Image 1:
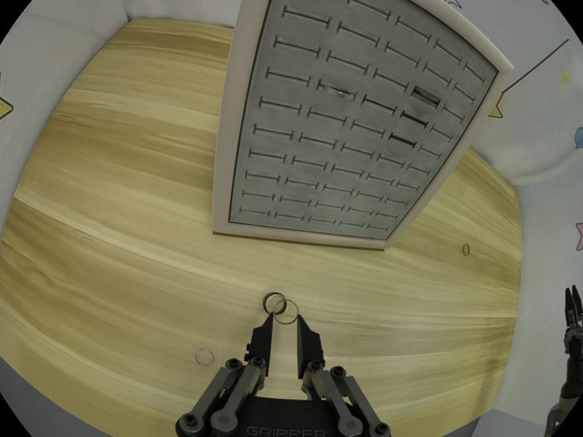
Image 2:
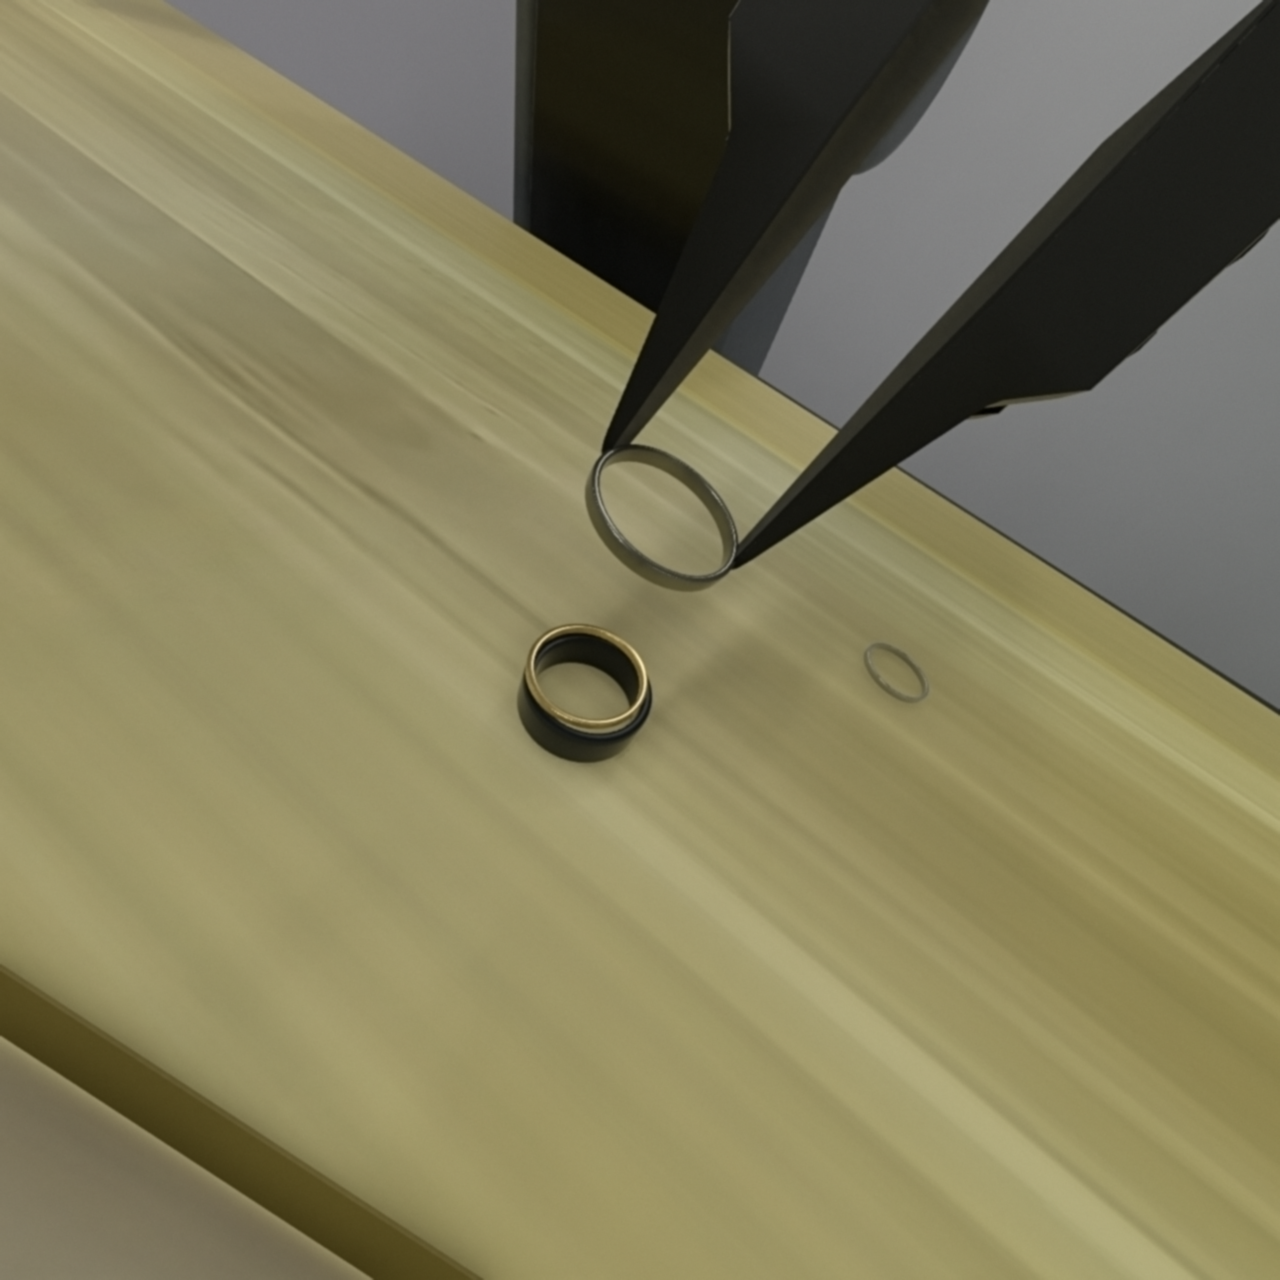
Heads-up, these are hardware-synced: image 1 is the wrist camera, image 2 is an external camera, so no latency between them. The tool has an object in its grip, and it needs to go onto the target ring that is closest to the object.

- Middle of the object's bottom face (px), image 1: [285, 311]
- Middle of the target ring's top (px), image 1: [277, 305]
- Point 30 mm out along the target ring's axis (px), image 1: [285, 311]
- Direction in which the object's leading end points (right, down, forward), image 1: [-0.07, 0.30, 0.95]
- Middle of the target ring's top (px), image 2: [589, 669]
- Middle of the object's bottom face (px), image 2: [660, 521]
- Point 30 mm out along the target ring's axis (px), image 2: [652, 534]
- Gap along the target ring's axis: 32 mm
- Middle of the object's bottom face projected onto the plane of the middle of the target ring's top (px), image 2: [592, 669]
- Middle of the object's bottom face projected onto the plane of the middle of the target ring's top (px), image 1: [277, 305]
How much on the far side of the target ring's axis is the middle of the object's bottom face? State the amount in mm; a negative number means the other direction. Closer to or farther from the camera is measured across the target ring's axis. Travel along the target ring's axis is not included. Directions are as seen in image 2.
0
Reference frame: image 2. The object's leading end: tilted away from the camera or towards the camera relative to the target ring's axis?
Away
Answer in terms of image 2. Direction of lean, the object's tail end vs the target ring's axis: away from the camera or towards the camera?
Towards
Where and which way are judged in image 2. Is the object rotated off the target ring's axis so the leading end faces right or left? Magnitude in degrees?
12° left
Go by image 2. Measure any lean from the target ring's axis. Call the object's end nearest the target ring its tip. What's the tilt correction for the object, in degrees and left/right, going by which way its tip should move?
12° right
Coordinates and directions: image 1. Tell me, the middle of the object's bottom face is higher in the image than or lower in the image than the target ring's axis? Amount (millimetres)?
0 mm
